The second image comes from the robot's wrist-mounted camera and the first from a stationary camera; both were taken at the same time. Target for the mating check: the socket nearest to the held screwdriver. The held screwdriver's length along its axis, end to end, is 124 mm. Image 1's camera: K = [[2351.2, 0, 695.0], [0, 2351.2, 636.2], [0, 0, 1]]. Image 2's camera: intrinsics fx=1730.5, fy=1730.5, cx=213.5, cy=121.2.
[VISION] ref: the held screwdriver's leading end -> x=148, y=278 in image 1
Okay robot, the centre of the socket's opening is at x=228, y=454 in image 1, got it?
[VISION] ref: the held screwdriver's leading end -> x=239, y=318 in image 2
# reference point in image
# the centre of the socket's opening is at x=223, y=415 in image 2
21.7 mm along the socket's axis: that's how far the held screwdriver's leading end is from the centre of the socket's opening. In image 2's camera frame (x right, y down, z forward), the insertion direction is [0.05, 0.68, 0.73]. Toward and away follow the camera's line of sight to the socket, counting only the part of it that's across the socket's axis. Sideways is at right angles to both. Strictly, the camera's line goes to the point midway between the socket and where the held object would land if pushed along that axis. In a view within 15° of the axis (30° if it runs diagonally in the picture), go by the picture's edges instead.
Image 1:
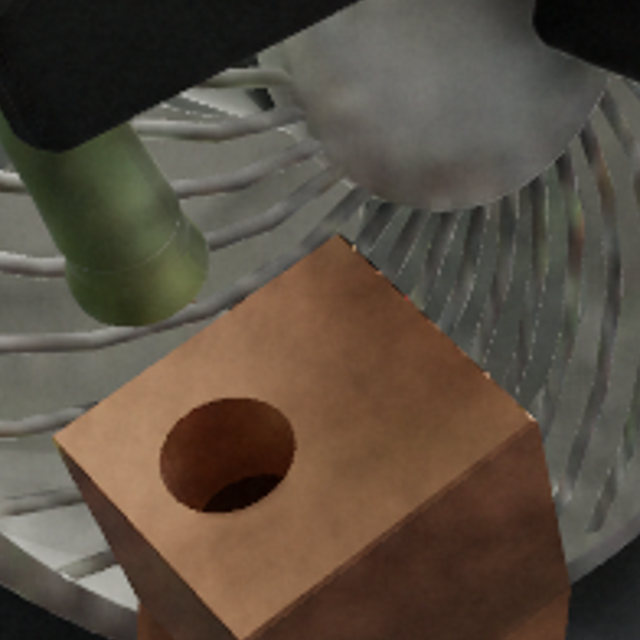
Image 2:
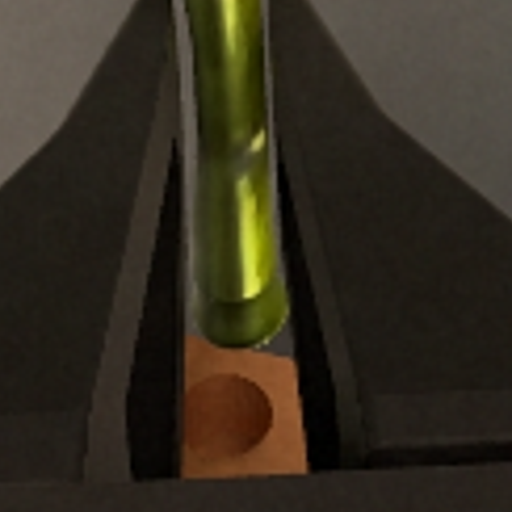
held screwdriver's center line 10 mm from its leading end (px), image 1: x=109, y=206
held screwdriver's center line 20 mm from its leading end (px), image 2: x=229, y=191
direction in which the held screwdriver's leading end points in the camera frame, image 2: [0.06, 0.73, 0.68]
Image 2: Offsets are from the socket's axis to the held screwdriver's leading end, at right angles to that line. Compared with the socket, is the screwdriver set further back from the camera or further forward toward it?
Further forward
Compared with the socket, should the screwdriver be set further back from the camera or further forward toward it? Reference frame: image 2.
Further back
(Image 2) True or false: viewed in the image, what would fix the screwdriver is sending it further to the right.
False
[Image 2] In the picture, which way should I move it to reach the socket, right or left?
left
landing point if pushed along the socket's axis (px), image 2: x=247, y=425
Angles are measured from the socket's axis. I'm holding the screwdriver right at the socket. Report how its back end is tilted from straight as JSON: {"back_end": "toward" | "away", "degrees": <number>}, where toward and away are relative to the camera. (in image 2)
{"back_end": "away", "degrees": 4}
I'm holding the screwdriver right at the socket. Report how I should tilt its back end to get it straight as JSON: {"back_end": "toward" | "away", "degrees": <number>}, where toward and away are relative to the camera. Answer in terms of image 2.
{"back_end": "toward", "degrees": 4}
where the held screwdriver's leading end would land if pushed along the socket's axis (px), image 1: x=211, y=428
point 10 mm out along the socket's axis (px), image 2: x=219, y=367
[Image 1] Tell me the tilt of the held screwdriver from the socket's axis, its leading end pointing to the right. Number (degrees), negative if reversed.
3
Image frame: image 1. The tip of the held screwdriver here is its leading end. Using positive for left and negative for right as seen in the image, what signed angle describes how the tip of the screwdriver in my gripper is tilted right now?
-3°
